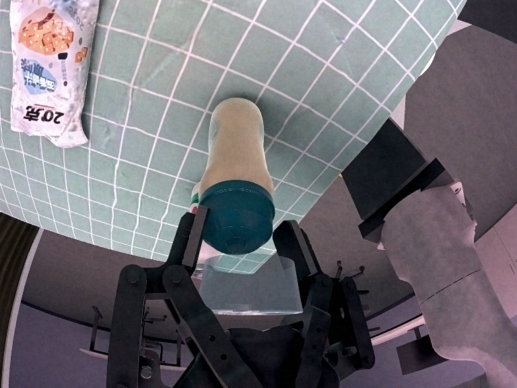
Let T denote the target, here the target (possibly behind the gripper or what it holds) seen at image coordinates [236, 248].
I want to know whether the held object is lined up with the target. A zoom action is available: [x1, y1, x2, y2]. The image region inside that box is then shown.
[190, 190, 320, 320]
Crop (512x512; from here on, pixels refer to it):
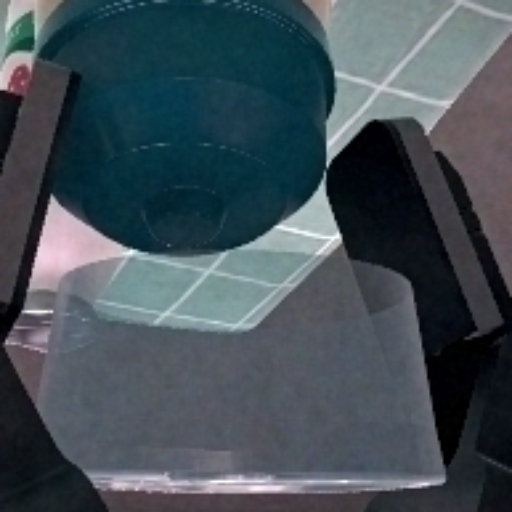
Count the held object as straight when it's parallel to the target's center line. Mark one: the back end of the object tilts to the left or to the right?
left
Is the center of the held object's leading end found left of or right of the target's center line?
right
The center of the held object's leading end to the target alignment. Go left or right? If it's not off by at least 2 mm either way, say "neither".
left
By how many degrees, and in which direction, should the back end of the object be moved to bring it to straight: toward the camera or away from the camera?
15°, toward the camera
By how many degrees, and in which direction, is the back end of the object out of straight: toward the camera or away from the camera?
15°, away from the camera
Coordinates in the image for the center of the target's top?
(185, 231)
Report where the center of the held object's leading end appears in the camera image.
(235, 296)
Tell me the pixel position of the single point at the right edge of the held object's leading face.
(410, 295)
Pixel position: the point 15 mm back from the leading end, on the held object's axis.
(234, 404)
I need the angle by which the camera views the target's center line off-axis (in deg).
58
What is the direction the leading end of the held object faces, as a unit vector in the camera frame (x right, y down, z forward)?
[-0.01, -0.87, 0.49]
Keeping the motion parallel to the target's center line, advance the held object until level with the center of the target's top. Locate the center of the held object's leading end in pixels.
(230, 229)
